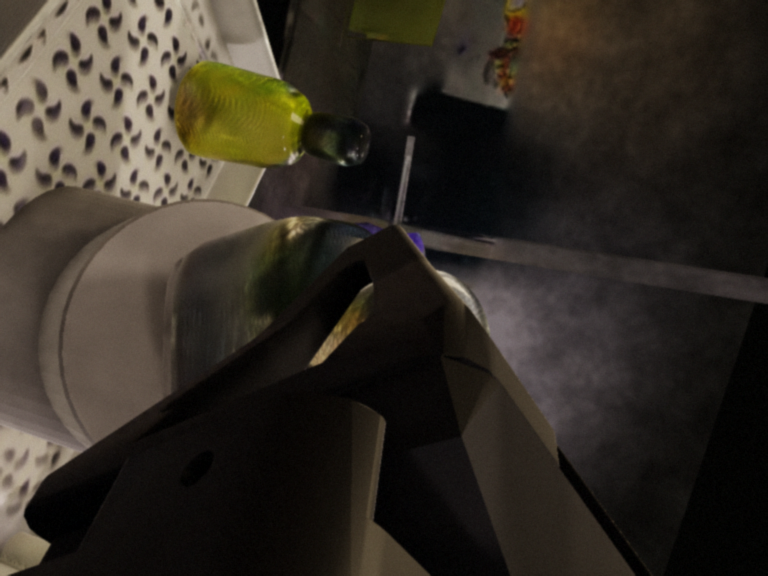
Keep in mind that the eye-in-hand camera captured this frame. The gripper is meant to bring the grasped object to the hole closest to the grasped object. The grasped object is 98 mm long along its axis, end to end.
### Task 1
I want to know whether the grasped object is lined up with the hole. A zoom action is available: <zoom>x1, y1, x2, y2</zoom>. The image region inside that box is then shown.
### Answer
<zoom>40, 140, 430, 530</zoom>
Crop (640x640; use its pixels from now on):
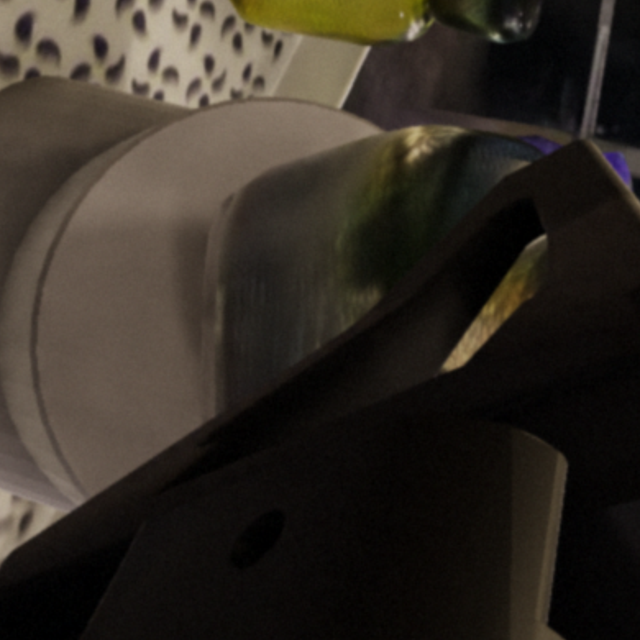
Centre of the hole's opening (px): (295, 332)
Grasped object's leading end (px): (303, 329)
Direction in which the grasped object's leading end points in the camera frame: [-0.63, 0.06, 0.77]
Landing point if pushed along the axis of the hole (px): (267, 328)
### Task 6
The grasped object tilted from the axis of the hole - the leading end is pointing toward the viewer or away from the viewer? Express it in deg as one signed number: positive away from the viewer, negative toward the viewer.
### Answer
-0.6
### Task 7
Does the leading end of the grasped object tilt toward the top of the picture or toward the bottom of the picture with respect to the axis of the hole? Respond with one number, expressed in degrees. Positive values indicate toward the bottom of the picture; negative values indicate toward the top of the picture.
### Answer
0.3
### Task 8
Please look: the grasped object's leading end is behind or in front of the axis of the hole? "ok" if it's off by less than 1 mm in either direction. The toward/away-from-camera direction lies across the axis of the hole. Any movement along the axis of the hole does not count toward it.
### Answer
In front
